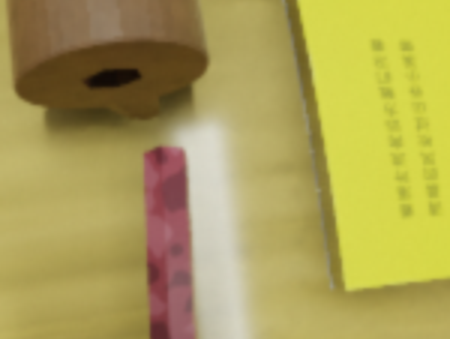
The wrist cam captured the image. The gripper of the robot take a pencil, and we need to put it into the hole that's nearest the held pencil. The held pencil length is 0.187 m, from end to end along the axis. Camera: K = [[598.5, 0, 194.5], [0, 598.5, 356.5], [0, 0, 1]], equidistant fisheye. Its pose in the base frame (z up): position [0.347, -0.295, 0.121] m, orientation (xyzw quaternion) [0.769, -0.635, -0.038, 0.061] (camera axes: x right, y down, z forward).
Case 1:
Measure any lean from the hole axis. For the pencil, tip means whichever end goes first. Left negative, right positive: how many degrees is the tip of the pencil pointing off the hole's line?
5.7°
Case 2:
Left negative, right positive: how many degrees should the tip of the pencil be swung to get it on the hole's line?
-5.7°
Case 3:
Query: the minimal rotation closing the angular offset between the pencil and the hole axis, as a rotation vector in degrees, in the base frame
[5, -13, 5]
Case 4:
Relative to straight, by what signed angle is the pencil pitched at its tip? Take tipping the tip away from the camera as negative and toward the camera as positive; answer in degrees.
-13.4°
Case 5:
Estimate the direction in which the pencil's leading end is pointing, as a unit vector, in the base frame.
[0.94, 0.24, -0.23]
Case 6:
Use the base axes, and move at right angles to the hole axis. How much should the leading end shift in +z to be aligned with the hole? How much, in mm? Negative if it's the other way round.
0
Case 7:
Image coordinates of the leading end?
(165, 155)
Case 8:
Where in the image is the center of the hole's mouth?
(112, 78)
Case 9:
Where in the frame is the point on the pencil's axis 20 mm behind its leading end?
(171, 280)
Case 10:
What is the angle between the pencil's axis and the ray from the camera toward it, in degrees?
65.2°
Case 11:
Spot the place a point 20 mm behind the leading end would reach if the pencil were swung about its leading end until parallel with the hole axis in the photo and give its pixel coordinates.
(184, 282)
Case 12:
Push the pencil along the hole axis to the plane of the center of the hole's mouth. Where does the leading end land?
(153, 72)
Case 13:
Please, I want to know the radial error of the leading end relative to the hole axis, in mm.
6 mm
